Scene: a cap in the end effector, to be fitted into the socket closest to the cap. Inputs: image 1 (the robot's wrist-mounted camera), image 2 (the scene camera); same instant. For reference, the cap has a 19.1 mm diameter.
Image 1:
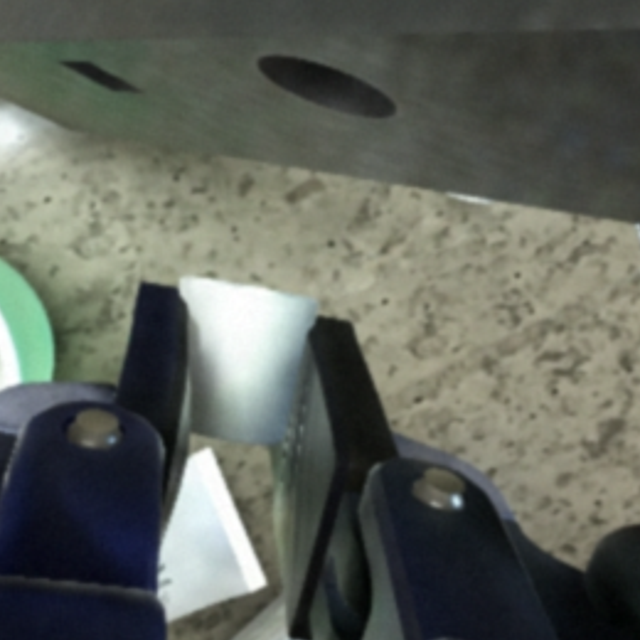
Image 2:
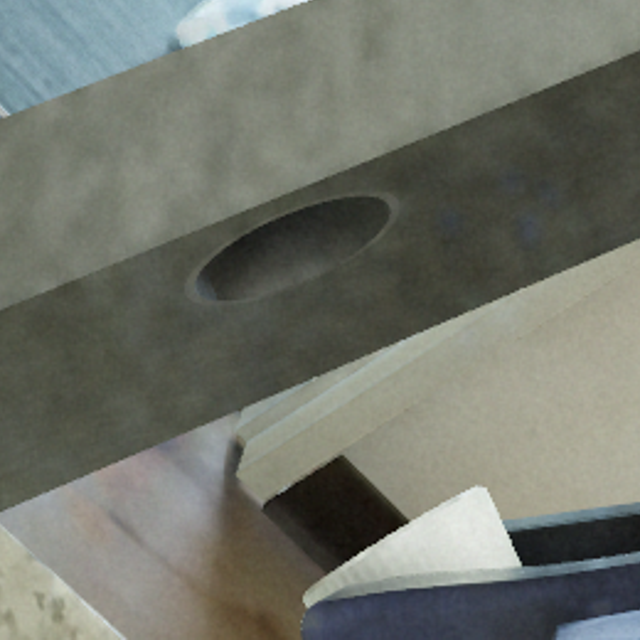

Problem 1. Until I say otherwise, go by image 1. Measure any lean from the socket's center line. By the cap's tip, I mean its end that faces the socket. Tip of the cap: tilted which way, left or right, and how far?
10° to the left
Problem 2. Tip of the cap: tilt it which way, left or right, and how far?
10° to the right
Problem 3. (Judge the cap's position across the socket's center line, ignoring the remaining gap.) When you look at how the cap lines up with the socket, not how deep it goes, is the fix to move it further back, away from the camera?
No
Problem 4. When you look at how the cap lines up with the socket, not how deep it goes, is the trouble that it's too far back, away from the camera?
Yes
